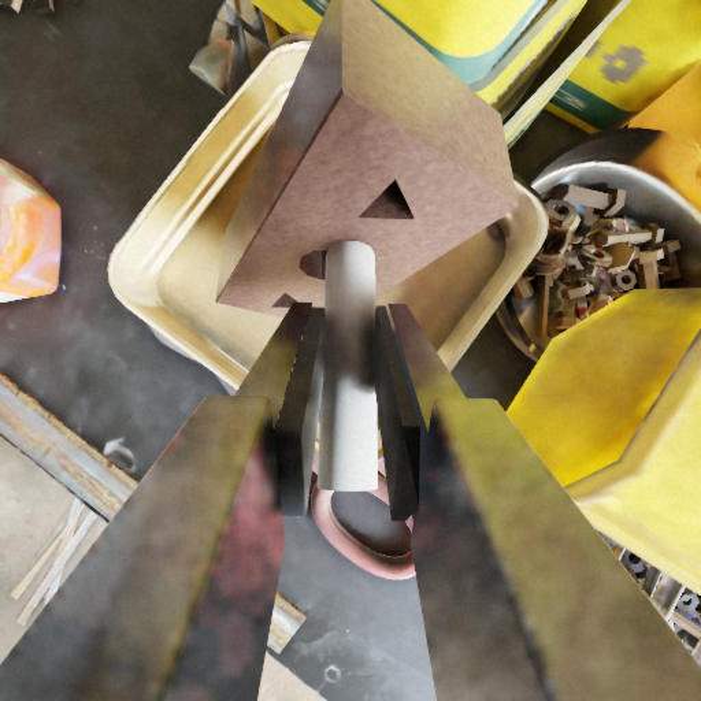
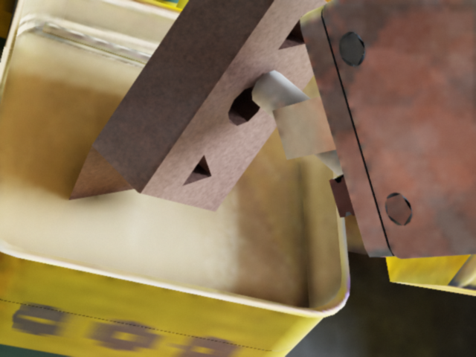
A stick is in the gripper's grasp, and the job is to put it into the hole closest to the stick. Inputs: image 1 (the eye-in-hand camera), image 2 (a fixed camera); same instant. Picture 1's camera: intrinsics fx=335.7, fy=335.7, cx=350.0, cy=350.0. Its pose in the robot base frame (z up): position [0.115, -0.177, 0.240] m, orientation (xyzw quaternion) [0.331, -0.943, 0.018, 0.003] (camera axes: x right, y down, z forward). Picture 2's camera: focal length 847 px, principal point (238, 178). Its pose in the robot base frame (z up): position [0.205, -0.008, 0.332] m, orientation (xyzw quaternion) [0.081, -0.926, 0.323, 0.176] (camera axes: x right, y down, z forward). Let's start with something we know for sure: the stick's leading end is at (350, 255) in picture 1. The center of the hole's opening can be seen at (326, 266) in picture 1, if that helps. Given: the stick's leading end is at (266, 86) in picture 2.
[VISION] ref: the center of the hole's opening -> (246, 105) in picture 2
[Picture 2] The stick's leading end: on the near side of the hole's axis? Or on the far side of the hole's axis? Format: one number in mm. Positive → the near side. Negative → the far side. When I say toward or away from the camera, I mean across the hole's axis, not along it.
-1.0

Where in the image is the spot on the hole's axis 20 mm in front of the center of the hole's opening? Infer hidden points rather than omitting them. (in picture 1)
(325, 335)

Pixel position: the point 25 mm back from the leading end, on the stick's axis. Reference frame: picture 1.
(349, 350)

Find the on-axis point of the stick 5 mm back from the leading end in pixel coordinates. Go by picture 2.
(276, 95)

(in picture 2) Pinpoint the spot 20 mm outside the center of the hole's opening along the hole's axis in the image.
(288, 141)

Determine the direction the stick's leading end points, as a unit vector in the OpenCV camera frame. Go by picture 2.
[-0.62, -0.60, 0.51]

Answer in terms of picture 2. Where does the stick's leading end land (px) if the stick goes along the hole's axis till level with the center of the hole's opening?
(265, 85)

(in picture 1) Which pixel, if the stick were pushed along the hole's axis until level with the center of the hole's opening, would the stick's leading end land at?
(350, 252)

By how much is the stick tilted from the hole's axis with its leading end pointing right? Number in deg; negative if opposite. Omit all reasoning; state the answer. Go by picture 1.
1

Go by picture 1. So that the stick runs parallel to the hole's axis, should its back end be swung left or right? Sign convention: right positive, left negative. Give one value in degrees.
1
